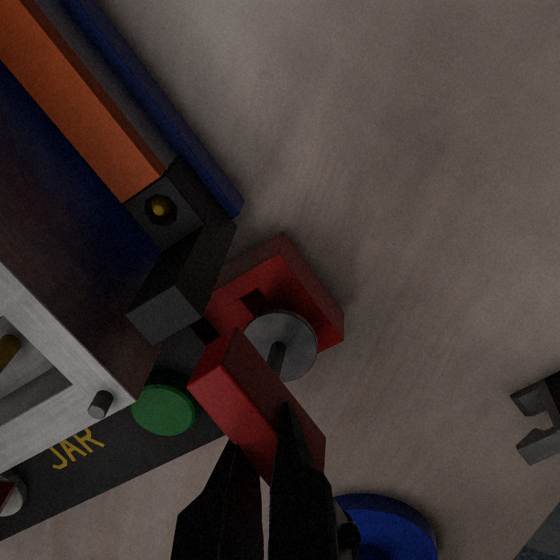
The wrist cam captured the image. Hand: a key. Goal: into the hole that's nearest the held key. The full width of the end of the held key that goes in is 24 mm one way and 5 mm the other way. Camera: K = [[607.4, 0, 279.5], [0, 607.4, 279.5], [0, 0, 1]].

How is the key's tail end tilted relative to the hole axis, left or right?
left

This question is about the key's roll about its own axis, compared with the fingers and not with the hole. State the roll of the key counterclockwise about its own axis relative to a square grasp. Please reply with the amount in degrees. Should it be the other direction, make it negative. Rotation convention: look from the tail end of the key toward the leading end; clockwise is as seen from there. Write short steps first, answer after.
Across its leading end, its midline runs from (263, 304) to (302, 354)
Square in the fingers, that would run from (269, 301) to (296, 357)
So it's rolled about 13° counterclockwise
Final answer: +13

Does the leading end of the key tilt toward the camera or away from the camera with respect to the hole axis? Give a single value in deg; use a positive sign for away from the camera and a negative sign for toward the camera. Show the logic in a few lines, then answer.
If it were straight, the key would be seen about 34° from end-on
It's seen about 25° from end-on
Its tail end leans 34 - 25 = 9° toward the camera, so its leading end points away from the camera
Final answer: +9

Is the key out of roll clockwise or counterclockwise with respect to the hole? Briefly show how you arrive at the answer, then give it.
Across its leading end, its midline runs from (263, 304) to (302, 354)
Matched to the hole, that would run from (264, 303) to (301, 355)
So it's rolled about 2° counterclockwise
Final answer: counterclockwise

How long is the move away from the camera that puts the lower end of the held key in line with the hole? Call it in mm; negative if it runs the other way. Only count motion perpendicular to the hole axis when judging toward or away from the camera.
-0.3

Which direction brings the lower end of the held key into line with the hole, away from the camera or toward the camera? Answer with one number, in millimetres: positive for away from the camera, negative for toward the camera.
-0.3
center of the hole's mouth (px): (271, 320)
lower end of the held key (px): (283, 329)
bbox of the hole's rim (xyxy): [240, 288, 300, 351]
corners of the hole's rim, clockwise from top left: (240, 298), (258, 288), (300, 342), (283, 351)
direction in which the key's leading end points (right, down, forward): [0.11, -0.33, 0.94]
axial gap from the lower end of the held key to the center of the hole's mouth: 3.7 mm
